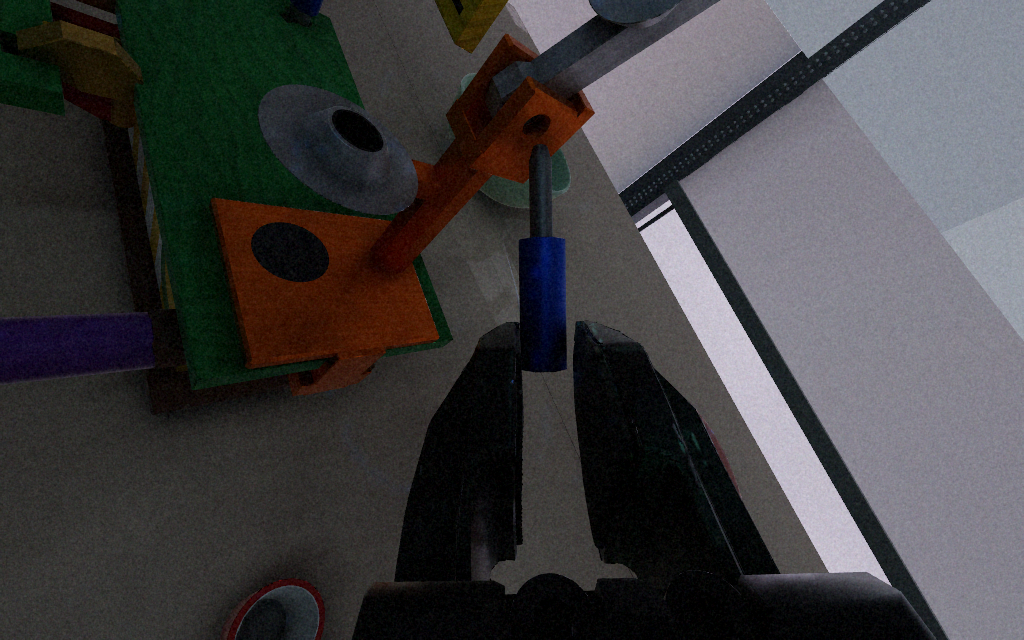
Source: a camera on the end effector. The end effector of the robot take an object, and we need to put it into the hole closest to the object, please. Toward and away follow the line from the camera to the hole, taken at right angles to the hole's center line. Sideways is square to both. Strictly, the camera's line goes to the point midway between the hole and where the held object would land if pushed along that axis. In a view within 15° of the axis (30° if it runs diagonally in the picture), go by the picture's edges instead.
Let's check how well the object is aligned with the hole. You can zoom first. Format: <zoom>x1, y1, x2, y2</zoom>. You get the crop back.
<zoom>470, 80, 660, 270</zoom>
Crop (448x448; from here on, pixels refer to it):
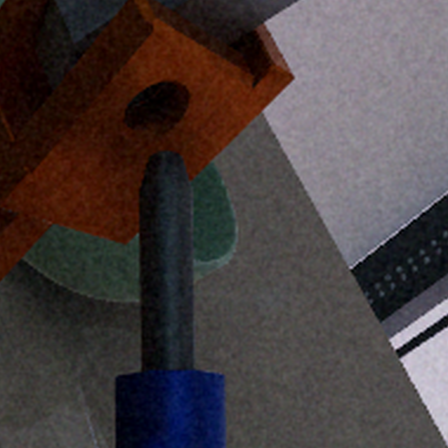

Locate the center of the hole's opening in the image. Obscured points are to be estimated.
[154, 111]

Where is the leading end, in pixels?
[165, 156]

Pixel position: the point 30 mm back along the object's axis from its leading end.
[169, 428]

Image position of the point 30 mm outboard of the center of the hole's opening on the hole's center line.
[270, 347]

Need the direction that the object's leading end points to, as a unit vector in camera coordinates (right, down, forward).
[-0.02, -1.00, -0.04]

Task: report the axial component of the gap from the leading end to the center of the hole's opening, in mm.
3.0 mm

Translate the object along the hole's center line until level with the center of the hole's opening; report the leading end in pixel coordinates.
[154, 134]

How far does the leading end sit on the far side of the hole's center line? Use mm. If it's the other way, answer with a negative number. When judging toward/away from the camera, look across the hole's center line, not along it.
+3.6

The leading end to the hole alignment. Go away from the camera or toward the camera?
Toward

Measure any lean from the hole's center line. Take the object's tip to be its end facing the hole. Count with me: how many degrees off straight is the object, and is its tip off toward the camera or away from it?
9 degrees, toward the camera.

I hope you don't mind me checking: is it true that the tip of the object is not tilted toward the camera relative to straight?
No

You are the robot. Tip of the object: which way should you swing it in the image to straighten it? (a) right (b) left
b

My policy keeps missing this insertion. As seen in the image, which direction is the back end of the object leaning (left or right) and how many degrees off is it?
Left, 25 degrees

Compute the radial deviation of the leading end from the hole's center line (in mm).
3.7 mm
